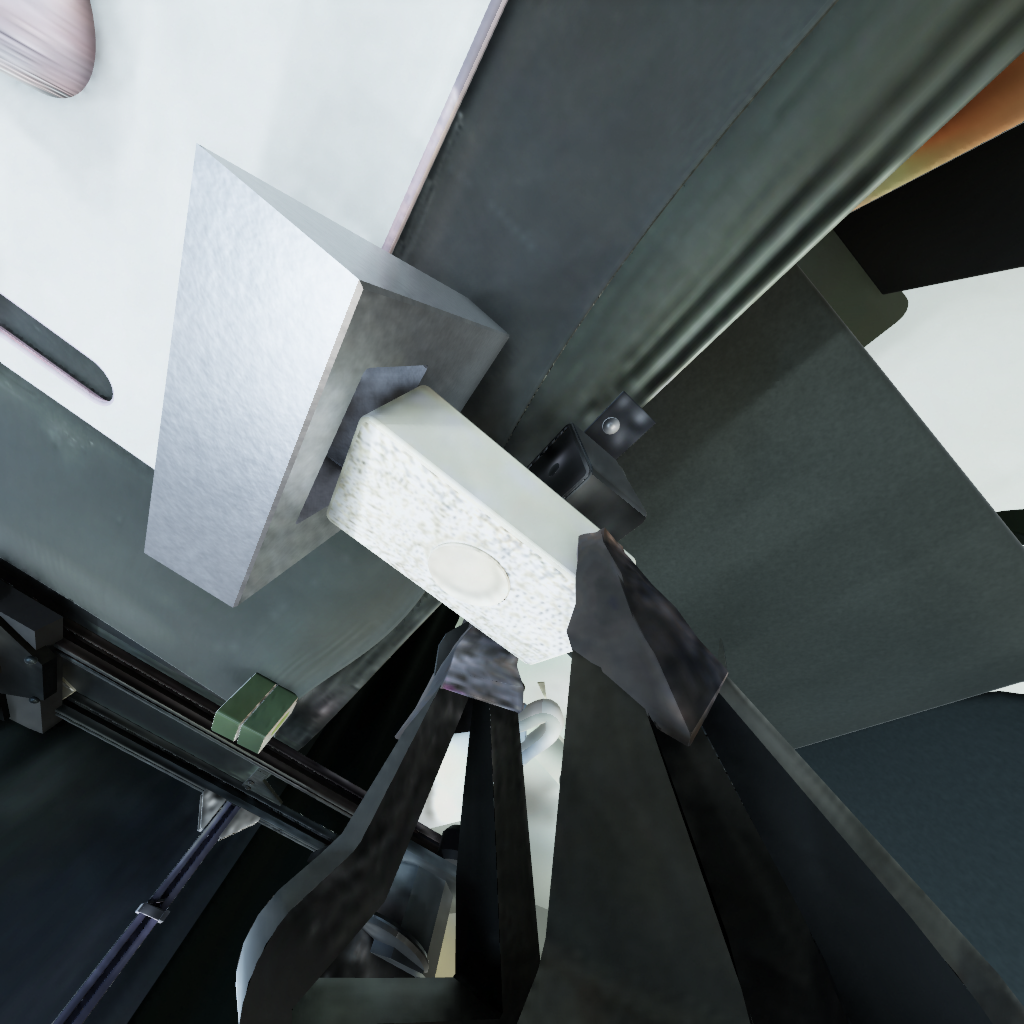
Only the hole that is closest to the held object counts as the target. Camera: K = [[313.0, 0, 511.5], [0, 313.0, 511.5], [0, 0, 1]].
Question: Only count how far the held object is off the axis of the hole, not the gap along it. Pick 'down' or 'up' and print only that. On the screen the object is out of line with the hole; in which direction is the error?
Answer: down
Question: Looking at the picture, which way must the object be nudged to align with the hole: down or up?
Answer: Up
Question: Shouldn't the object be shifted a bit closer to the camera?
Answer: Yes
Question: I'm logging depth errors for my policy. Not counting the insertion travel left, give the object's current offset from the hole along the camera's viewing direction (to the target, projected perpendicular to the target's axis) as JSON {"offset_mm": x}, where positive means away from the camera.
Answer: {"offset_mm": 2.8}
